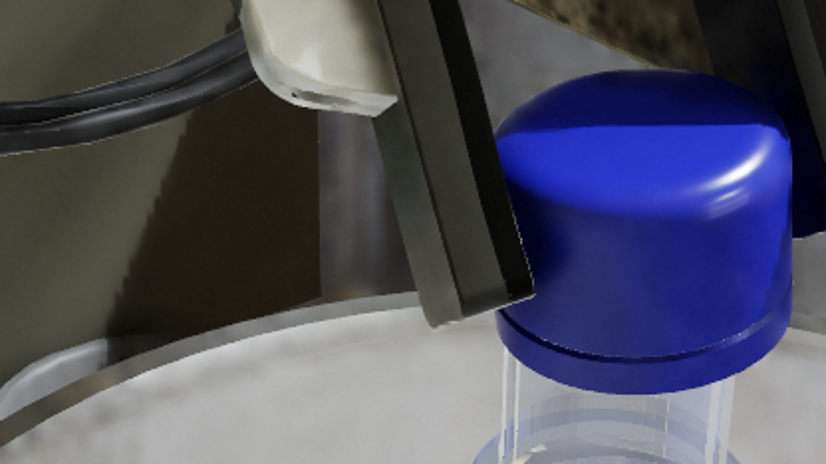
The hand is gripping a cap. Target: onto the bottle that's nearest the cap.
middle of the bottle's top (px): (619, 334)
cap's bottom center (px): (641, 306)
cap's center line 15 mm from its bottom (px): (636, 186)
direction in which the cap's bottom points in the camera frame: [0.12, 0.81, 0.58]
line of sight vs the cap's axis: 56°
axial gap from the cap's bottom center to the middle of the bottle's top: 2.7 mm
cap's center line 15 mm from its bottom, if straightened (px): (650, 180)
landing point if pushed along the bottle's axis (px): (639, 328)
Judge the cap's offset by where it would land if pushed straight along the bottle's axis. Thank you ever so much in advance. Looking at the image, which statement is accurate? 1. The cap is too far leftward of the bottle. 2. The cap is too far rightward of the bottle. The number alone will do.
2
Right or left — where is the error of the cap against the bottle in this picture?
Right
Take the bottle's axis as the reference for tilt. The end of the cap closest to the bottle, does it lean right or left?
It leans right.
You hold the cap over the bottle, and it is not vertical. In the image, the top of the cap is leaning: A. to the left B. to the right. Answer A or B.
A
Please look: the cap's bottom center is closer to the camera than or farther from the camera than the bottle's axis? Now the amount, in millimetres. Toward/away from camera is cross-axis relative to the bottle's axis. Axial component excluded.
1.5 mm farther
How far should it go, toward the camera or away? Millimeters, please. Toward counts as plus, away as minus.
+1.5 mm
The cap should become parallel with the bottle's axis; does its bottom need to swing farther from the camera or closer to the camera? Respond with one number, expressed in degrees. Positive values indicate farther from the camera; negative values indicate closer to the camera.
-5
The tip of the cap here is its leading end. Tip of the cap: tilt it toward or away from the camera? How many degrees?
Toward, 5°
